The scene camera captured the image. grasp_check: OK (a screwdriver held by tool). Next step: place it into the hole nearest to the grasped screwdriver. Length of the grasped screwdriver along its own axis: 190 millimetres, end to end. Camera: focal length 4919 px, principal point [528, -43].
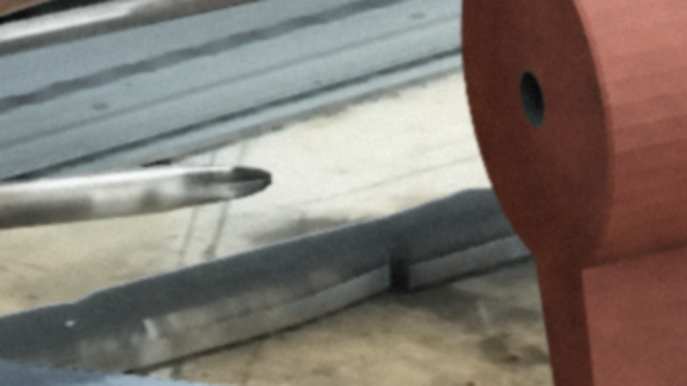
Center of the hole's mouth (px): [532, 98]
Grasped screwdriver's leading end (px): [271, 177]
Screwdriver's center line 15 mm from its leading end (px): [143, 190]
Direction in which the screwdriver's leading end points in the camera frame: [0.92, -0.08, 0.40]
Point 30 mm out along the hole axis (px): [287, 147]
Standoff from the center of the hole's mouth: 33.0 mm
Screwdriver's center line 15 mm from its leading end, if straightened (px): [144, 203]
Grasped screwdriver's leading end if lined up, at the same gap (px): [262, 152]
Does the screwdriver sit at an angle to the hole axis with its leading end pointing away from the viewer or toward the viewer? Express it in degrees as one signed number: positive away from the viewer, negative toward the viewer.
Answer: 1.0
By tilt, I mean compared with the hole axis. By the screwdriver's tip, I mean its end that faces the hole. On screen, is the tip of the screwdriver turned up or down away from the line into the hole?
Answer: down
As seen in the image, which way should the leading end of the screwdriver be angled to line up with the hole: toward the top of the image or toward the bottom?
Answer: top
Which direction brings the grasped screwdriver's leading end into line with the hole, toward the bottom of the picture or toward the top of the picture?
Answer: Up
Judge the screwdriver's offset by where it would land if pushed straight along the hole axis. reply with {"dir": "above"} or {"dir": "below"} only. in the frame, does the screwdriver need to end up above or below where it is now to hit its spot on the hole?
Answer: {"dir": "above"}
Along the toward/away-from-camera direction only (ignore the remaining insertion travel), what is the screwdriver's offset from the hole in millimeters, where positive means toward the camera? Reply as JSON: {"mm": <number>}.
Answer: {"mm": 1.3}
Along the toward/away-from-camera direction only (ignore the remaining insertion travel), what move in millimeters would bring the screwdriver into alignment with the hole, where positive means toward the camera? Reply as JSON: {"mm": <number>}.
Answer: {"mm": -1.3}
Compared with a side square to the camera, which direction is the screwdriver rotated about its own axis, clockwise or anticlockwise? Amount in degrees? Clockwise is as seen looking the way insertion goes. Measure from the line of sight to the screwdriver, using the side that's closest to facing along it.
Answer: 6.8 degrees clockwise
